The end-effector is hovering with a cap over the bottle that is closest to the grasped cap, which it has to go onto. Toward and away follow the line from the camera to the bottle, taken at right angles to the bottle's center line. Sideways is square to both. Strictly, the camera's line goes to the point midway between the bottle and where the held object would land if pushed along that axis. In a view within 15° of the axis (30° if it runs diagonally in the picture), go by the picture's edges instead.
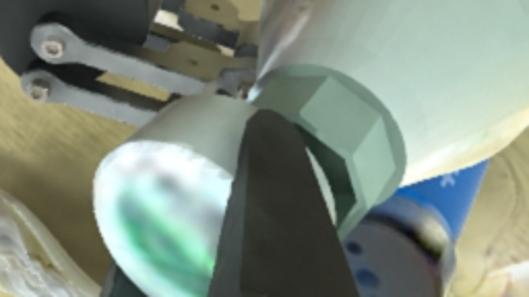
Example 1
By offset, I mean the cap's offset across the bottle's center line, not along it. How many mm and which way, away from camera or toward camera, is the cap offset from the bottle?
2.9 mm toward the camera.
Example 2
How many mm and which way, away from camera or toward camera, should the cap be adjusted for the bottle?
2.9 mm away from the camera.
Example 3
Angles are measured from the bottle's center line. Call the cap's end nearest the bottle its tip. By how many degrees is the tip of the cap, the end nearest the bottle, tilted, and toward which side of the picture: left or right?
3° to the right
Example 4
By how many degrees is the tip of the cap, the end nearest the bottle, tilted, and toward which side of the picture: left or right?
3° to the right
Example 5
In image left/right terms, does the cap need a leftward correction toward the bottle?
No
